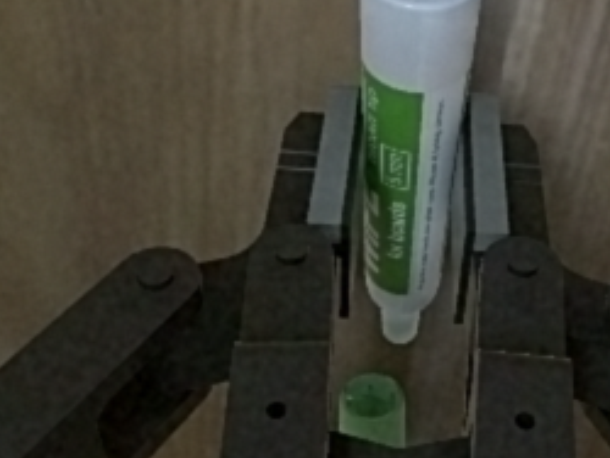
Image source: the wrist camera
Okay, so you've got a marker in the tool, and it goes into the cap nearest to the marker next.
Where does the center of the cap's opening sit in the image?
[372, 396]

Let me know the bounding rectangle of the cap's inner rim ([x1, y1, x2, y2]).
[344, 376, 399, 417]

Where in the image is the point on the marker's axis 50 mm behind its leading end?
[401, 225]

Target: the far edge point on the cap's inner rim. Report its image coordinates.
[372, 376]

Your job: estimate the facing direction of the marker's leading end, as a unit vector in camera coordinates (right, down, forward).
[-0.08, 0.59, 0.80]

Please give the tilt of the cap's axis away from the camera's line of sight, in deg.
42.5°

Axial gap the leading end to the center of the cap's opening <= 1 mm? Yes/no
No

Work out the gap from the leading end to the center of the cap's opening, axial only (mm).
14 mm

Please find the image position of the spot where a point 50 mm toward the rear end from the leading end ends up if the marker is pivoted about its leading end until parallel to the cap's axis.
[398, 172]

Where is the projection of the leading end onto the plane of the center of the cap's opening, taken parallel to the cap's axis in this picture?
[394, 383]

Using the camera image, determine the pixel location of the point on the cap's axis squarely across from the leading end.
[372, 356]

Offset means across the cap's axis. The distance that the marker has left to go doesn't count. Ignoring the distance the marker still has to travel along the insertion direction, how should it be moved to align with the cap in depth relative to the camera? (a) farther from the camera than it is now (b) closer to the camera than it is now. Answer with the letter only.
b

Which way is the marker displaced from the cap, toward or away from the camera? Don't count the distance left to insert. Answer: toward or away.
away

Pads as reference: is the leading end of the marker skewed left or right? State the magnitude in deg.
Right, 0.4°

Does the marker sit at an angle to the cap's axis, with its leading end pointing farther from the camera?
Yes

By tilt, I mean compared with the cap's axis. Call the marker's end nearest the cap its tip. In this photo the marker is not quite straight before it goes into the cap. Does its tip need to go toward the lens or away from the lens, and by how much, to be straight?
Toward the lens, 17.8°

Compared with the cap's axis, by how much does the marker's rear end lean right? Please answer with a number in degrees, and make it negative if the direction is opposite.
+0.7

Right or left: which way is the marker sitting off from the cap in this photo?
right
